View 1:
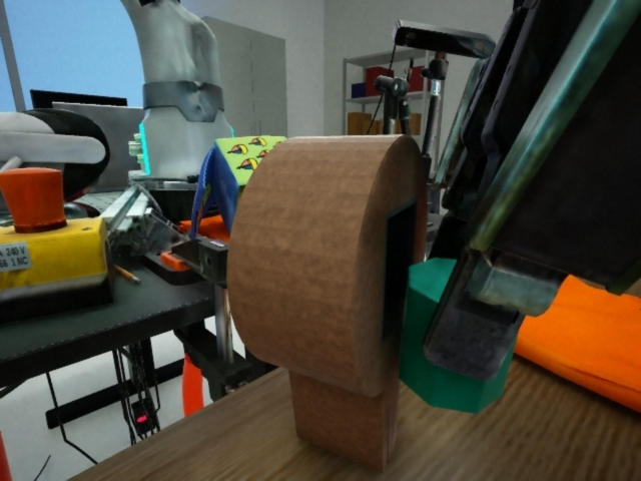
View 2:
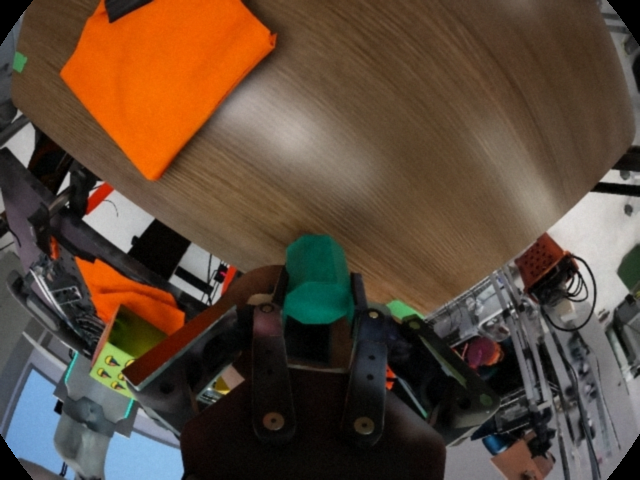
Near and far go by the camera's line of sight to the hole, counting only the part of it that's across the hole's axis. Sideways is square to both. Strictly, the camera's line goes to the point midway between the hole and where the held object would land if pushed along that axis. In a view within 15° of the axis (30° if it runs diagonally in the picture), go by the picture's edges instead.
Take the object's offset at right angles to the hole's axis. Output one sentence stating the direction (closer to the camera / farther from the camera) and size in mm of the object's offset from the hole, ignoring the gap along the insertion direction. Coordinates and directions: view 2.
The object is 21.5 mm farther from the camera.
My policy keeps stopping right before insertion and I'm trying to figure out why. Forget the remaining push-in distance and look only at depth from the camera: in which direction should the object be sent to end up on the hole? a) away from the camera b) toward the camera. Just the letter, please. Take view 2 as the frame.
b
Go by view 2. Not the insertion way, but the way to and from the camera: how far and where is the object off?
21.5 mm too far from the camera
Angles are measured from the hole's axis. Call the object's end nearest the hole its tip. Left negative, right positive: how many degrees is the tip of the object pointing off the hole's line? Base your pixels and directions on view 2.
15°
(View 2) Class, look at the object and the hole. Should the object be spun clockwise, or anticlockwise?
clockwise
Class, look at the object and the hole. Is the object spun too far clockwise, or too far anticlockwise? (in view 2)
anticlockwise
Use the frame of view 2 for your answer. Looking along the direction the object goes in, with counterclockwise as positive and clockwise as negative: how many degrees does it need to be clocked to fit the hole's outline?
-7°
